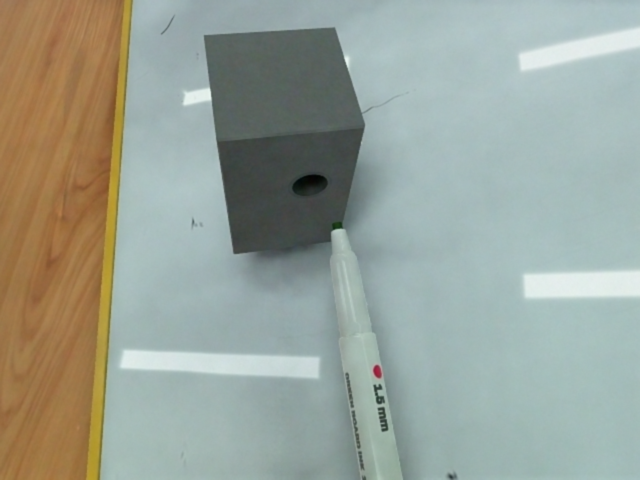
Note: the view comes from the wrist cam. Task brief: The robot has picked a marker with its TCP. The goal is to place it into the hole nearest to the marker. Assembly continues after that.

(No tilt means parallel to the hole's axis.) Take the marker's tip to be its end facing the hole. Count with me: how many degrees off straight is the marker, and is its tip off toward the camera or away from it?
7 degrees, toward the camera.
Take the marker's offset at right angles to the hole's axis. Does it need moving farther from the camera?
No.
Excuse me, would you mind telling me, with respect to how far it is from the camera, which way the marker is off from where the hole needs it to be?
Too far from the camera
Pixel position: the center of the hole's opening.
(310, 185)
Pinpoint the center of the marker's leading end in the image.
(336, 223)
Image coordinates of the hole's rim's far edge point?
(312, 195)
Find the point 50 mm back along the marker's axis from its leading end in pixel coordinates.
(368, 405)
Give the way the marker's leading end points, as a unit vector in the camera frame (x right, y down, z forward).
[-0.15, -0.92, 0.35]
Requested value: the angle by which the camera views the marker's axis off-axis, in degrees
68°
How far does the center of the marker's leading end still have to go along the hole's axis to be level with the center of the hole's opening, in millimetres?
13.5 mm
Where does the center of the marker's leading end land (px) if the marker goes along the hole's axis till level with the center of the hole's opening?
(327, 185)
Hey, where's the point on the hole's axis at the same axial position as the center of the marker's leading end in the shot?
(318, 224)
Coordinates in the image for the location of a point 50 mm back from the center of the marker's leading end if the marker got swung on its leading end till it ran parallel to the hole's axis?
(380, 400)
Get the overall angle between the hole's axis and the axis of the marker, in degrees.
8°
